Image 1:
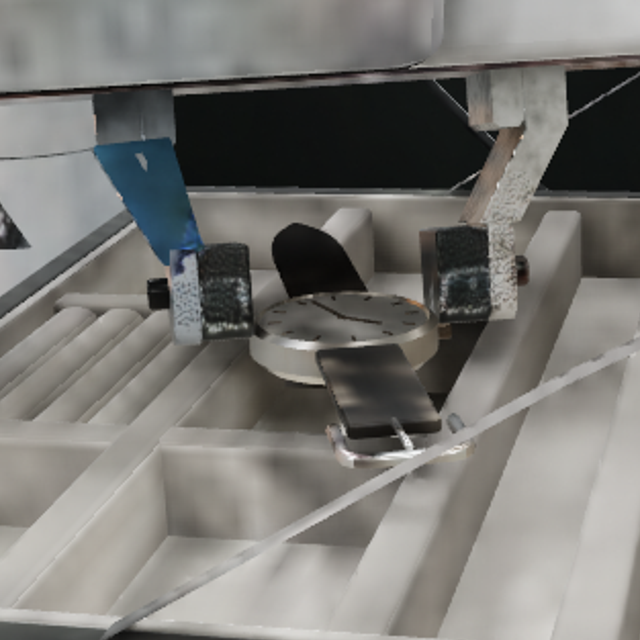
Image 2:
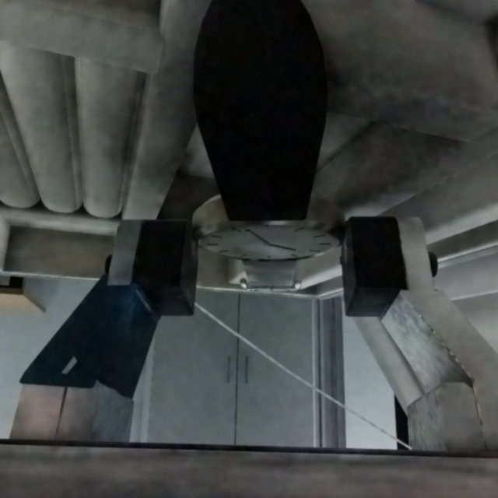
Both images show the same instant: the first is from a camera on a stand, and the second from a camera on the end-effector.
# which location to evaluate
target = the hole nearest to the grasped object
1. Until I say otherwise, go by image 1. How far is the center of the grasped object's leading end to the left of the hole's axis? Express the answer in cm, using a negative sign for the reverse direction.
0.00
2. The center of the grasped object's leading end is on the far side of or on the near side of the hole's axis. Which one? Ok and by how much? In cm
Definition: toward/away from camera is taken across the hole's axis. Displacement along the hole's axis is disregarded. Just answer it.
0.36 cm to the near side
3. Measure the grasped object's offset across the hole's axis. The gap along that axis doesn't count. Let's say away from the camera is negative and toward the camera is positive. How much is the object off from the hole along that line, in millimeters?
+3.6 mm
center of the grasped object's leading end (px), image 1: (344, 357)
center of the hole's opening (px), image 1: (344, 366)
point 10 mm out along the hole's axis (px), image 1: (342, 315)
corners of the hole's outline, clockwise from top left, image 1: (279, 309), (491, 315), (425, 436), (174, 425)
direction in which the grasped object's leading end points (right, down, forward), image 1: [0.03, 0.95, 0.31]
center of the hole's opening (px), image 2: (270, 194)
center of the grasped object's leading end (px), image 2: (268, 212)
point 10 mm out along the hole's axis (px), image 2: (269, 237)
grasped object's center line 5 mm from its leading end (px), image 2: (268, 233)
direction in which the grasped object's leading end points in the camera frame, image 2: [0.01, -0.97, 0.25]
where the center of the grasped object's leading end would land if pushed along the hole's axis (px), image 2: (268, 200)
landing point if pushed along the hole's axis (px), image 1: (345, 372)
